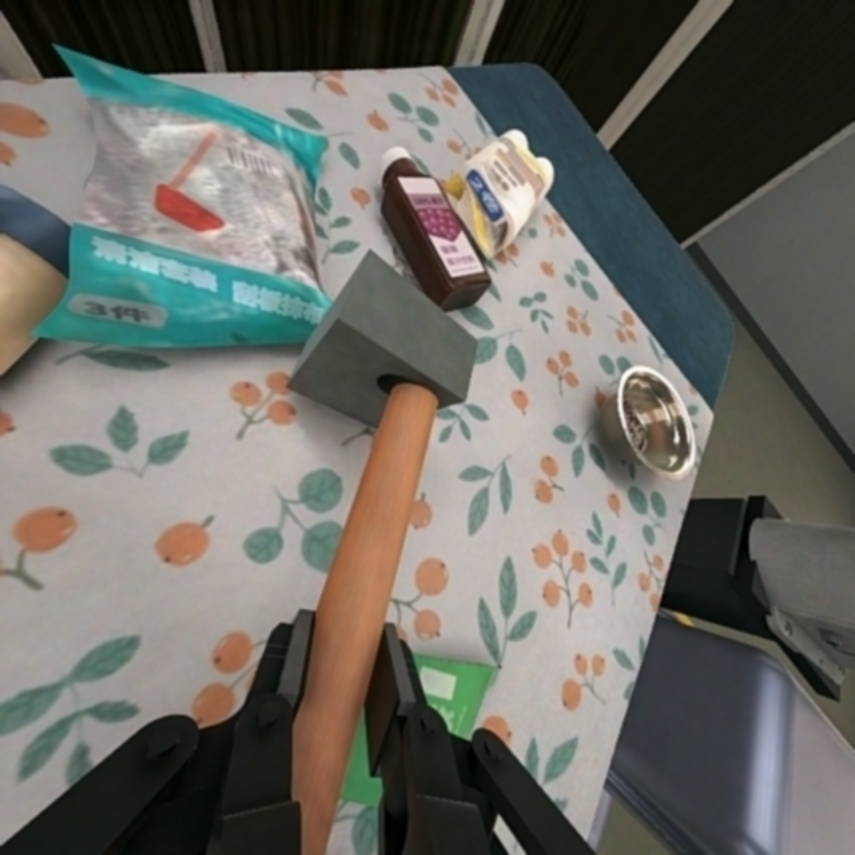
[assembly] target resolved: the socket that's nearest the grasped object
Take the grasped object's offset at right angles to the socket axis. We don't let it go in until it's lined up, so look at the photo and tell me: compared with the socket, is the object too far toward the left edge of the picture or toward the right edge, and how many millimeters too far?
Toward the right edge, 8.5 mm
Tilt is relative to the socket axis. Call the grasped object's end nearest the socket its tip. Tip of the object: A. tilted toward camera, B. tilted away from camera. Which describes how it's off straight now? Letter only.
B
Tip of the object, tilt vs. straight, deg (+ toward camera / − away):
-2°
